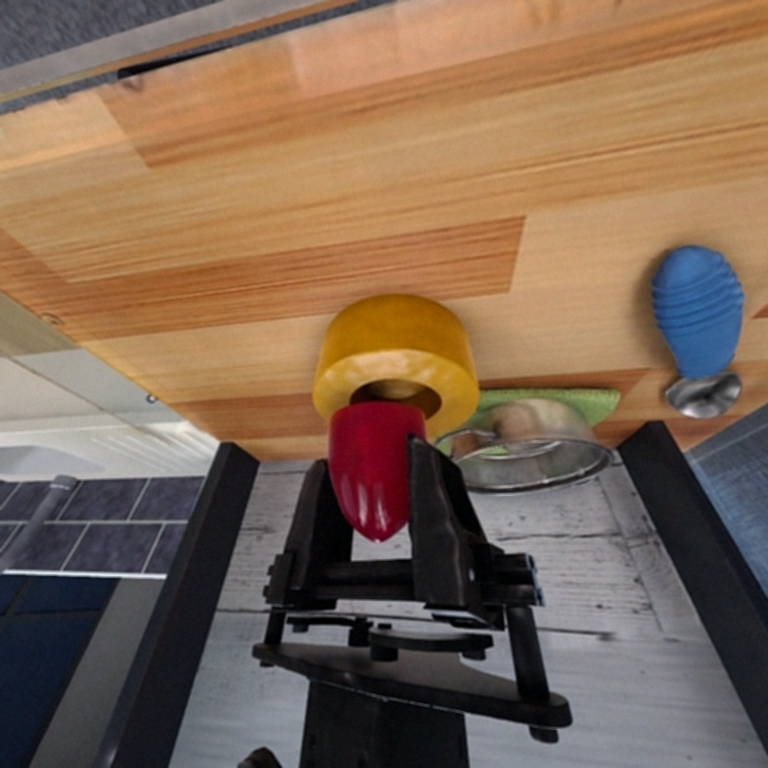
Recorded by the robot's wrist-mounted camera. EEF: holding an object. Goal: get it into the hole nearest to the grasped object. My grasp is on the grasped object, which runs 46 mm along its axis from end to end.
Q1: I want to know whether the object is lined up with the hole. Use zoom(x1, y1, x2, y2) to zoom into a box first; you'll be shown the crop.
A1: zoom(270, 330, 530, 590)
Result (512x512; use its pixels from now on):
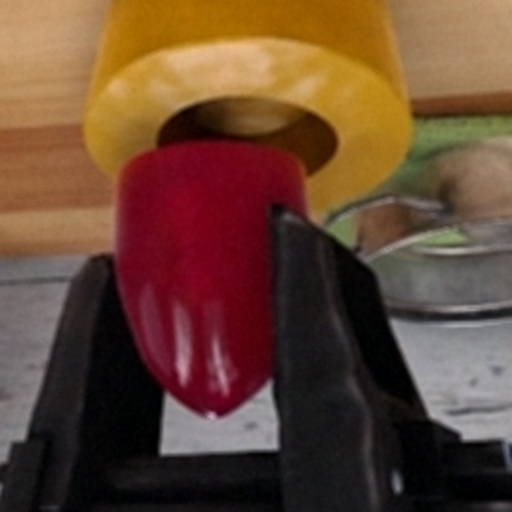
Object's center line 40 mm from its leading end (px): (219, 381)
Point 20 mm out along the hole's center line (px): (245, 230)

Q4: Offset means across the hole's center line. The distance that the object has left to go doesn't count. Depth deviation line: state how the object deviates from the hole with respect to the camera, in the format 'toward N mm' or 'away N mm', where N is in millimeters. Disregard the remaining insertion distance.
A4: toward 3.3 mm

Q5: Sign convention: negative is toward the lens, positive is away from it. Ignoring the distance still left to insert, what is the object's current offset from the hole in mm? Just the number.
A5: -3.3
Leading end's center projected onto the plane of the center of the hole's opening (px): (212, 143)
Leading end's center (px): (210, 181)
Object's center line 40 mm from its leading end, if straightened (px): (200, 378)

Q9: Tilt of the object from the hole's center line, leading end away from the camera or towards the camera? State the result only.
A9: Towards

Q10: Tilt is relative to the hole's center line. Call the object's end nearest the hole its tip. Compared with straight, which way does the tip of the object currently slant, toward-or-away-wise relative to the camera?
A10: Toward the camera
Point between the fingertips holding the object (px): (213, 243)
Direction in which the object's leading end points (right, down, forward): [-0.06, -0.87, 0.49]
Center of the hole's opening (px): (246, 151)
